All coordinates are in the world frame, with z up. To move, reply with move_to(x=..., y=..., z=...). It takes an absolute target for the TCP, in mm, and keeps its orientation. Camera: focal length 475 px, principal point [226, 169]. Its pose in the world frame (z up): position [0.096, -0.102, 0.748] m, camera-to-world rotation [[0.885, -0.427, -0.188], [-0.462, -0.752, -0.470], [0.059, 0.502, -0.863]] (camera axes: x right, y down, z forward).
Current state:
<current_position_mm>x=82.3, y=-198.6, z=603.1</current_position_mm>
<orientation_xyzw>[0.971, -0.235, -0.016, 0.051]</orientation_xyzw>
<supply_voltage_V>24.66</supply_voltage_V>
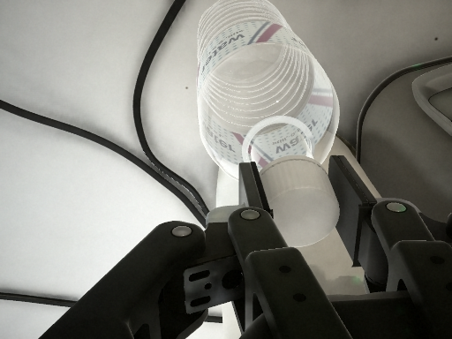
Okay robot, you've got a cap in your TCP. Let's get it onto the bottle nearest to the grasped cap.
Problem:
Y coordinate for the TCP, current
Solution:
-198.6
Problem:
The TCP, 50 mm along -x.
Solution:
move_to(x=32.3, y=-198.6, z=603.1)
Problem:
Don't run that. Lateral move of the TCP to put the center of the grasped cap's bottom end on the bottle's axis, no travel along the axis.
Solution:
move_to(x=82.9, y=-193.2, z=603.1)
